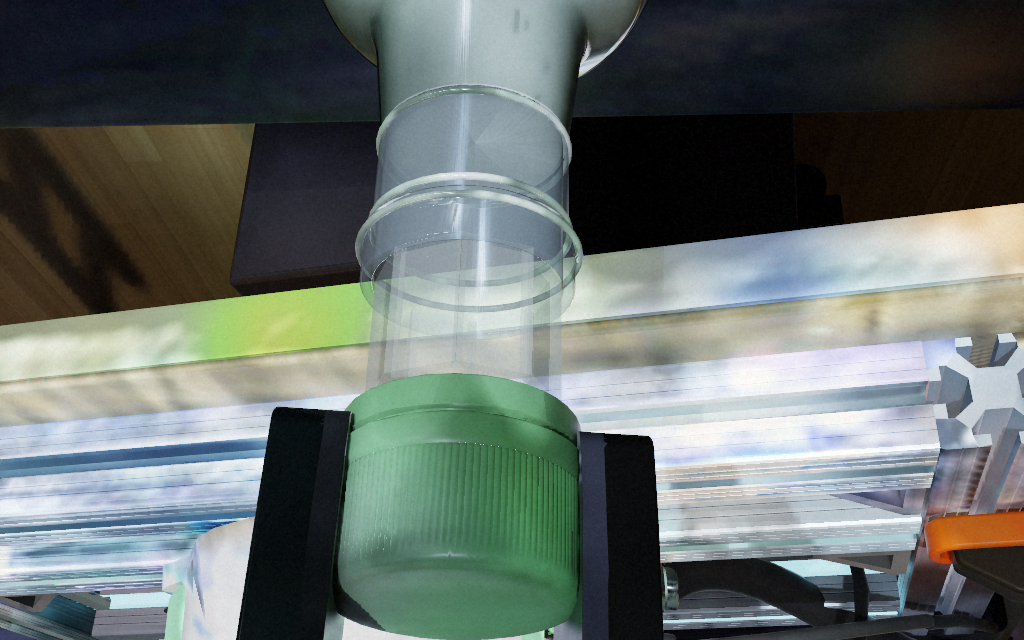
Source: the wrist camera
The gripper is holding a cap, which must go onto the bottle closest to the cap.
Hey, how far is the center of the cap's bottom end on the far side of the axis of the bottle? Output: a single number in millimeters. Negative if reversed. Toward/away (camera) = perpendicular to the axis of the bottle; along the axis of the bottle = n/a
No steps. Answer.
0.2

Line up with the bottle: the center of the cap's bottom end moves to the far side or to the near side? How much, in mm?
0.2 mm to the near side

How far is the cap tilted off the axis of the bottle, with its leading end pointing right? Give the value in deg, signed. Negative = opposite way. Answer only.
-0.1

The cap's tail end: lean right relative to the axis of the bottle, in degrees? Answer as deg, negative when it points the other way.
0.1

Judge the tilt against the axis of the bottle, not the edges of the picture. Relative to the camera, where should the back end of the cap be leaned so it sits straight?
Away from the camera

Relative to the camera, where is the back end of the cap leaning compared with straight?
Toward the camera
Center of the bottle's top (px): [462, 403]
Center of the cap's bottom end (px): [461, 430]
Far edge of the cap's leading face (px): [458, 479]
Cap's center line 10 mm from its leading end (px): [457, 521]
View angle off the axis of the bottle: 66.4 degrees
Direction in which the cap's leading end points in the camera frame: [0.01, -0.85, 0.53]
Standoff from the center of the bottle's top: 3.0 mm
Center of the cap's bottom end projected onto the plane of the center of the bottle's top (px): [462, 404]
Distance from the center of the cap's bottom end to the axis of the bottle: 0.2 mm
